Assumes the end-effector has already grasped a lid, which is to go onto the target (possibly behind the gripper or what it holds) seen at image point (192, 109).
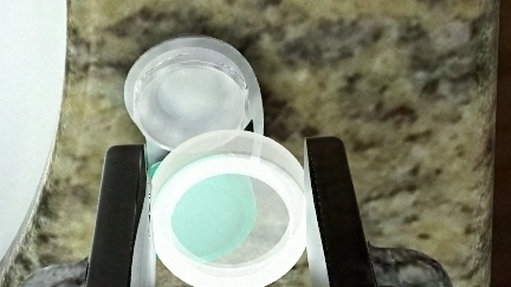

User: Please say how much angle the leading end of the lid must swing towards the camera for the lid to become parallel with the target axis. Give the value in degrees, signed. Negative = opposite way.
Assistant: 14
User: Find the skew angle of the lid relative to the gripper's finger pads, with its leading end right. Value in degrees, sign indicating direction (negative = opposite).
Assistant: 0
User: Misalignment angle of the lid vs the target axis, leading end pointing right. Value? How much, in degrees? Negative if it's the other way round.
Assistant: 3
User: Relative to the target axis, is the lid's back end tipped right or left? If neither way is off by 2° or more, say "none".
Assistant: Left
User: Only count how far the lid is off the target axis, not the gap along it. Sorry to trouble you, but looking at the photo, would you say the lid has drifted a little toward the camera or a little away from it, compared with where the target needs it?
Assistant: toward
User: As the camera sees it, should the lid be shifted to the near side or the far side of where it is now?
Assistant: the far side
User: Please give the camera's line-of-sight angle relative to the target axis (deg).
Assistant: 37°
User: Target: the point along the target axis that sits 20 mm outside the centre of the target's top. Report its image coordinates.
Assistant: [197, 165]
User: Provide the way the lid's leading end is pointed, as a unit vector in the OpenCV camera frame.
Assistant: [-0.04, -0.35, 0.93]
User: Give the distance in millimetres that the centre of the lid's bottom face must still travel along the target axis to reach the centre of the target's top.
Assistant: 36.9 mm
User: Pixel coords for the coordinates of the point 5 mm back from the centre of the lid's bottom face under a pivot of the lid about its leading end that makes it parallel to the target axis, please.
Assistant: [232, 221]
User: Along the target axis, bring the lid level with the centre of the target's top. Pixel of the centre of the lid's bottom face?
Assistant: [215, 93]
